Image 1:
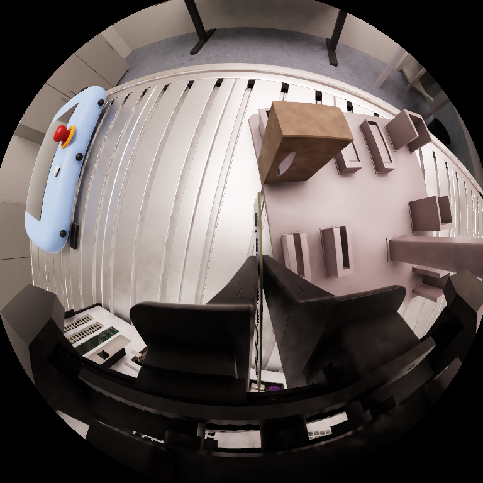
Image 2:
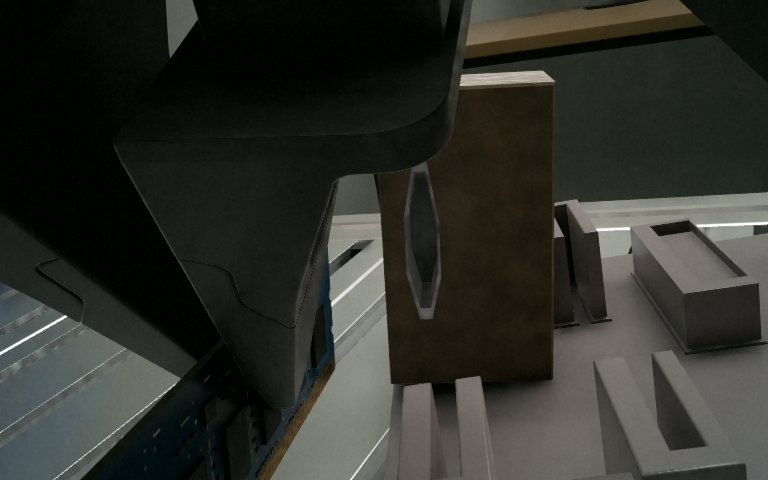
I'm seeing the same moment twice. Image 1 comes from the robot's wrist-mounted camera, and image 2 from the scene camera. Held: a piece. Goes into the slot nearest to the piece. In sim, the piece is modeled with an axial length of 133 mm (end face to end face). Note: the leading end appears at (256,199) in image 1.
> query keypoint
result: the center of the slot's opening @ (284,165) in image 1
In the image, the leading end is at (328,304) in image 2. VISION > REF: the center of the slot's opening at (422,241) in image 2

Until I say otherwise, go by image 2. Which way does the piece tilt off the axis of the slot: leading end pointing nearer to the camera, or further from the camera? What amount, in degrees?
0.8° further
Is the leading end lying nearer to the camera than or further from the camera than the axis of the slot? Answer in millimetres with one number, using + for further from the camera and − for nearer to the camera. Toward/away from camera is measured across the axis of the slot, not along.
12.5
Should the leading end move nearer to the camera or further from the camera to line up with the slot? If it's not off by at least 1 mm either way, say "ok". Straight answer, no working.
nearer
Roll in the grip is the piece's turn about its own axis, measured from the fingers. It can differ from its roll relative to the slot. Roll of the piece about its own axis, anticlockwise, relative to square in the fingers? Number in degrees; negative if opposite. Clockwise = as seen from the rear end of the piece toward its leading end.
-0.6
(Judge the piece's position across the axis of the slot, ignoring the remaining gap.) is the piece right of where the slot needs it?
no
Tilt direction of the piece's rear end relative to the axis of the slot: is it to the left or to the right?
left
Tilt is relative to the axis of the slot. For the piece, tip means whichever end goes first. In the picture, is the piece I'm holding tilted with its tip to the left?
No
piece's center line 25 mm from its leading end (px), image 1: (257,238)
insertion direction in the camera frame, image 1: [-0.14, -0.99, -0.01]
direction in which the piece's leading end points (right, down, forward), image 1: [-0.02, -1.00, 0.03]
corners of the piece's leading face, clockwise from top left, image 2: (321,237), (327,237), (335,368), (330,368)
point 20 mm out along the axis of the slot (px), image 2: (420,270)
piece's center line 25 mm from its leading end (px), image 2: (295,349)
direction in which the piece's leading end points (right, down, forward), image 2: [0.19, -0.26, 0.95]
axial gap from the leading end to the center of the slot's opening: 18.0 mm
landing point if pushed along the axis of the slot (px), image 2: (338,275)
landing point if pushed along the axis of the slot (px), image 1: (252,173)
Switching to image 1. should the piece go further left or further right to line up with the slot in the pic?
further right
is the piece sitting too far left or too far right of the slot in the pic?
too far left
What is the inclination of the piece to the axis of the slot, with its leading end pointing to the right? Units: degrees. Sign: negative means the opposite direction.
6.4
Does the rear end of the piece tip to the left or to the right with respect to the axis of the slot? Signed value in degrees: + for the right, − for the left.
-6.4
